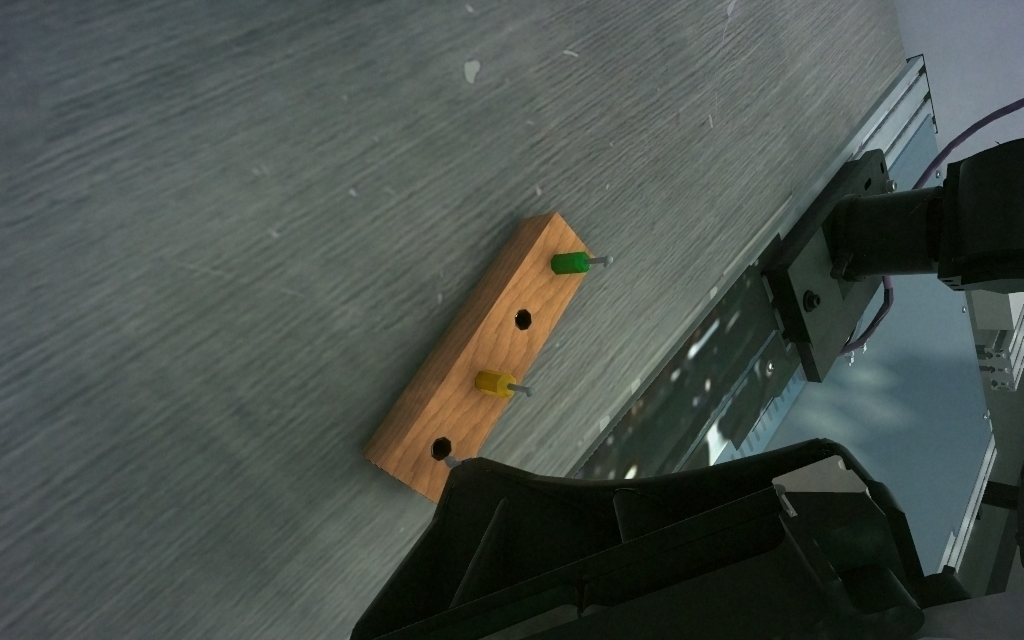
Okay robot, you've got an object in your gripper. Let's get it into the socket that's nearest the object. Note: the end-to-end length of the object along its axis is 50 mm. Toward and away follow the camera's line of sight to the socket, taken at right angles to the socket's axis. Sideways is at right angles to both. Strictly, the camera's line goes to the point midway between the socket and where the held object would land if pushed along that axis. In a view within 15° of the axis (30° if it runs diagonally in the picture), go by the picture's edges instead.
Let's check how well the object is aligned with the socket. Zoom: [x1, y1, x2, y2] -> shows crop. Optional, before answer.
[400, 410, 500, 510]
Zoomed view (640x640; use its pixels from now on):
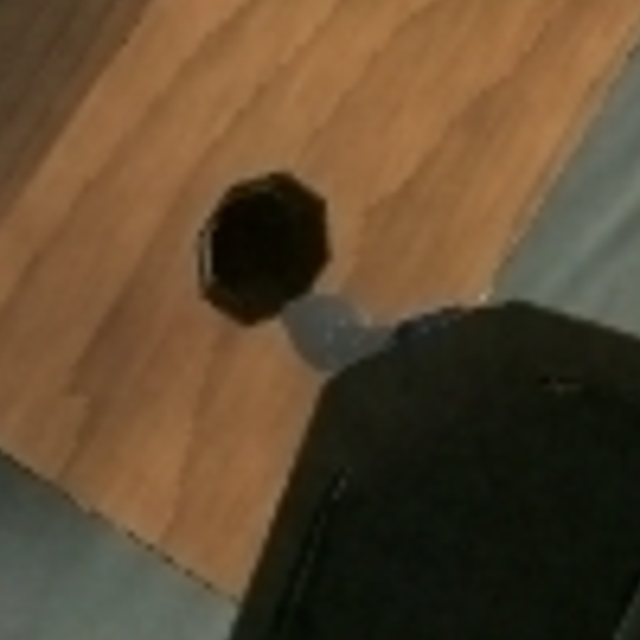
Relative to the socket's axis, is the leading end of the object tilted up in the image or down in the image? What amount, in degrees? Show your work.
Leading end at (292, 313)
10 mm back along its center line: (373, 357)
If it were straight, that would be at (376, 355)
The difference has a component of 3.3 px down in the image
At about 18.24 px/mm, that's 3.3 / 18.24 = 0.2 mm
Its tail end leans asin(0.2 / 10) = 1° that way, so its leading end points up in the image
=> Up, 1°
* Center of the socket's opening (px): (264, 249)
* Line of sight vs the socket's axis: 32°
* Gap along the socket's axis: 5.4 mm
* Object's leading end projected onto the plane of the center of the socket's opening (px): (249, 292)
